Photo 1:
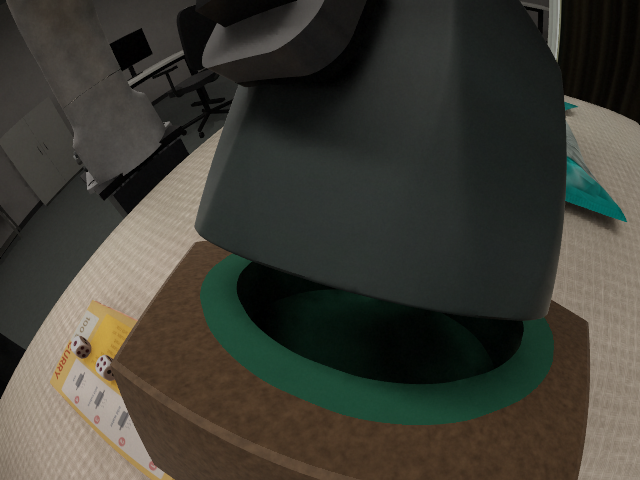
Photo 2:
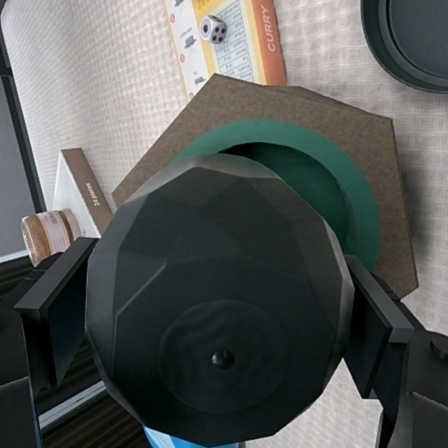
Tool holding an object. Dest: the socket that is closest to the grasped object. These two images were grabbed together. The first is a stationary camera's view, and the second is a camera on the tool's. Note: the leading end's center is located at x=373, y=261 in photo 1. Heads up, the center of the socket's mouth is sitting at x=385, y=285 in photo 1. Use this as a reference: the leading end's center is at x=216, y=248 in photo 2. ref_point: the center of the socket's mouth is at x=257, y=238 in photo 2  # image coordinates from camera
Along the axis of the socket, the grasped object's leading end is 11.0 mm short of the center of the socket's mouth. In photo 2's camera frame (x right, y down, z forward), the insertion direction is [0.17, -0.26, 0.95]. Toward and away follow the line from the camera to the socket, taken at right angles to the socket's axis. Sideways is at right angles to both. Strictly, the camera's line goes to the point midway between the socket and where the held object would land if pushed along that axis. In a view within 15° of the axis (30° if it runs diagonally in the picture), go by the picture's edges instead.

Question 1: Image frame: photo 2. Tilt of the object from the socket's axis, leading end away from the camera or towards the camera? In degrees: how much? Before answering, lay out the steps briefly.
Leading end at x=216, y=248
50 mm back along its center line: x=221, y=316
If it were straight, that would be at x=174, y=317
The difference has a component of 17.3 px towards the camera
At about 3.45 px/mm, that's 17.3 / 3.45 = 5.0 mm
Its rear end leans asin(5.0 / 50) = 6° that way, so its leading end points away from the camera
Final answer: 6 degrees away
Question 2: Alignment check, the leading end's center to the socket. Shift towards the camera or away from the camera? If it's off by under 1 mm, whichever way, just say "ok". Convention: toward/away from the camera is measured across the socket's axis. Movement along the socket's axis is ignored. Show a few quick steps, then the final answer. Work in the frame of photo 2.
Photo 2: leading end at x=216, y=248, socket at x=257, y=238
Photo 1: leading end at x=373, y=261, socket at x=385, y=285
Let g be the gap along the axis, d the offset away from photo 2's camera, and s the offset to the right in photo 2
s ≈ -13.6 mm
In photo 2 it looks 8.3 mm out along the axis: 0.33 g + 0.93 d + 0.14 s = 8.3
In photo 1 it looks 4.6 mm out along the axis: 0.93 g - 0.25 d + 0.28 s = 4.6
Solving: g = 10.9 mm, d = 7.1 mm
Final answer: towards
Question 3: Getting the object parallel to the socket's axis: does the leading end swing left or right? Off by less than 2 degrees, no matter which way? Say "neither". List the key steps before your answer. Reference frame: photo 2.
Leading end at x=216, y=248
50 mm back along its center line: x=221, y=316
If it were straight, that would be at x=174, y=317
The difference has a component of 42.6 px right
At about 4.04 px/mm, that's 42.6 / 4.04 = 10.5 mm
Its rear end leans asin(10.5 / 50) = 12° that way, so its leading end points left
Final answer: right
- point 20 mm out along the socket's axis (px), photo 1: x=397, y=213
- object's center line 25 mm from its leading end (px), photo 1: x=397, y=150
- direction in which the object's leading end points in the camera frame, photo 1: [-0.22, 0.97, 0.06]
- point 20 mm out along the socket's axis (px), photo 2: x=252, y=256
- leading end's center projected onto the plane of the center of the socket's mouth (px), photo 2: x=222, y=239
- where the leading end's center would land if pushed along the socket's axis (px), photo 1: x=365, y=306
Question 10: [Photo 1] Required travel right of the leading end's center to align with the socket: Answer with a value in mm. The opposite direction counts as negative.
+4.0
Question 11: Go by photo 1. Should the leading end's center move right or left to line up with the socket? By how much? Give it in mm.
4.0 mm right
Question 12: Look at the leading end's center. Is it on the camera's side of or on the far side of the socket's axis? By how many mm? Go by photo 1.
14.8 mm to the camera's side
